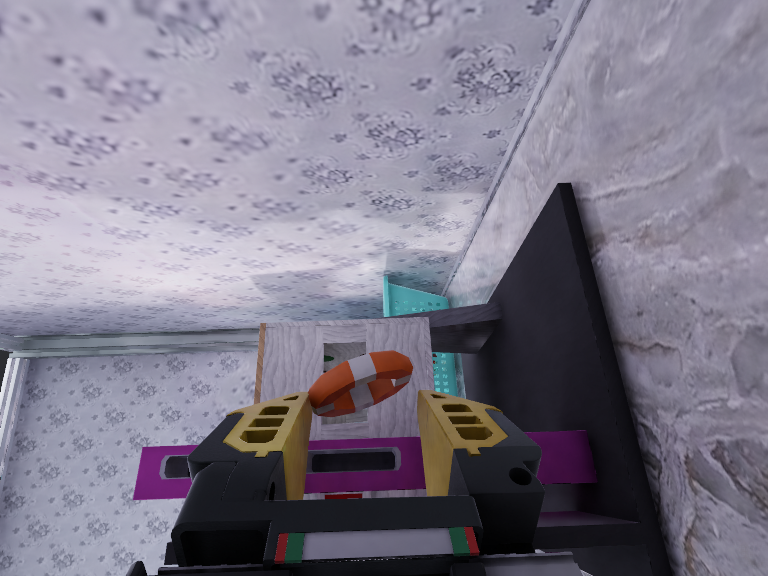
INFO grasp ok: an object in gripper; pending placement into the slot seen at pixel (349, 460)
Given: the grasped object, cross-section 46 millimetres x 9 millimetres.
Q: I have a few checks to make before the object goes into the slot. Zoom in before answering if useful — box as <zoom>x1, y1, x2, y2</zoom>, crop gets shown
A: <zoom>240, 270, 450, 480</zoom>
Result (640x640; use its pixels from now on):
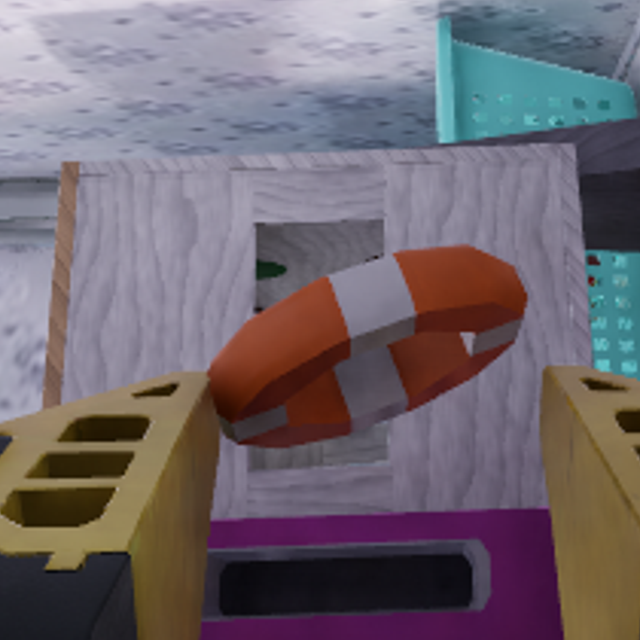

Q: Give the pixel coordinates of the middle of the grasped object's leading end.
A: (369,399)

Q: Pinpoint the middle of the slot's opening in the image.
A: (334,579)

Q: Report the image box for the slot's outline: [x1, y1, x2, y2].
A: [191, 542, 477, 618]

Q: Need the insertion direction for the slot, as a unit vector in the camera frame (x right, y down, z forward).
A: [0.01, 0.41, 0.91]

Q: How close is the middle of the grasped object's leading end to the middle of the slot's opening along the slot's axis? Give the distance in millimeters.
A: Unclear when looking along the axis: about 6 to 30 mm. A look from the side would settle it.

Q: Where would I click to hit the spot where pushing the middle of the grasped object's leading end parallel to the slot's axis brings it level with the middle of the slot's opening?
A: (376,422)

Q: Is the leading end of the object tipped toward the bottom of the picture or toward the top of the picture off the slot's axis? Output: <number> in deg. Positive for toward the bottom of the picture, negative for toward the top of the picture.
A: +7

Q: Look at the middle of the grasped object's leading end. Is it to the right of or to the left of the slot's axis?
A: right

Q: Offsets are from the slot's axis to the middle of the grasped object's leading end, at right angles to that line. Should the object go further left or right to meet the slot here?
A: left

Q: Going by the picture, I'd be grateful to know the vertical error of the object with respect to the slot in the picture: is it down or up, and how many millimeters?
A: Up, 25.6 mm

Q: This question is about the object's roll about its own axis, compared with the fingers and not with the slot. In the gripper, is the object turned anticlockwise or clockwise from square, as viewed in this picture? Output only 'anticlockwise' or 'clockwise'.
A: anticlockwise

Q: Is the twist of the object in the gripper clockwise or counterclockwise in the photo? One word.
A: counterclockwise

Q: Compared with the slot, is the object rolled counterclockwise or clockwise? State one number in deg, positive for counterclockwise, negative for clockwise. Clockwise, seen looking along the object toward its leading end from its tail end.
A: +19

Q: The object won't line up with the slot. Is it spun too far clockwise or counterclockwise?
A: It's spun 19° too far counterclockwise.

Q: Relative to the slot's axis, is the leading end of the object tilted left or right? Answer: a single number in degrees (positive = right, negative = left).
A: -3

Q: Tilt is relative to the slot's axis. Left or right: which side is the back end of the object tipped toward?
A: Right
